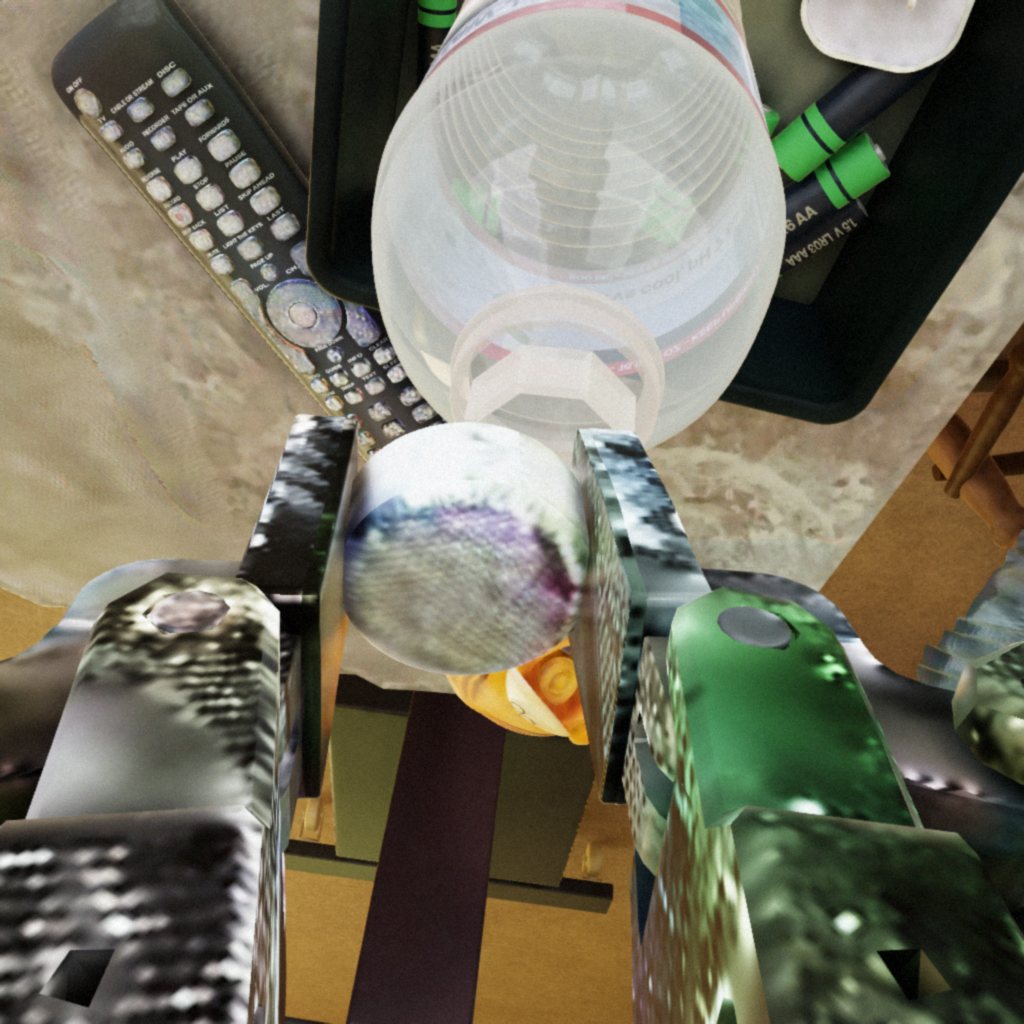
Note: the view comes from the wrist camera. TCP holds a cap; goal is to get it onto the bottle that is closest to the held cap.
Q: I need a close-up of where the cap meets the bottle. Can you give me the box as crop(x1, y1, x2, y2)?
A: crop(250, 240, 700, 690)
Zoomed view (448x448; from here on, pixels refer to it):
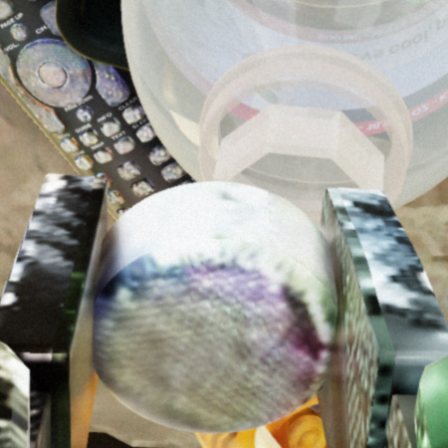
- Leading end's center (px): (215, 285)
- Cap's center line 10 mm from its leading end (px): (215, 344)
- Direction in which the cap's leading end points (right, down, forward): [-0.04, -0.59, 0.81]
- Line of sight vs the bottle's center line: 41 degrees
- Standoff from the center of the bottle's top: 13.7 mm
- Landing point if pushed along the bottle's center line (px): (232, 205)
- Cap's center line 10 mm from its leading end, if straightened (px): (200, 354)
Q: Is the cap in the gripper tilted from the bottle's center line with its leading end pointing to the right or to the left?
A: Left
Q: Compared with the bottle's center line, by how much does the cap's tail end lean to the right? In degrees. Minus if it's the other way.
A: +7
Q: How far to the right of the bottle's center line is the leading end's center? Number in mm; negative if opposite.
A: -7.7
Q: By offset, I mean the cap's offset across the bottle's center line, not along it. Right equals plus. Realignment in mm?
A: 7.7 mm
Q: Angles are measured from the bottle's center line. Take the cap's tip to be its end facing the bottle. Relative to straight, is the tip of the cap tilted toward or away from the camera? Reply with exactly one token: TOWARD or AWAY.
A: AWAY
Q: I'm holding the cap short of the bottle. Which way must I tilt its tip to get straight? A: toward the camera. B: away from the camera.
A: A
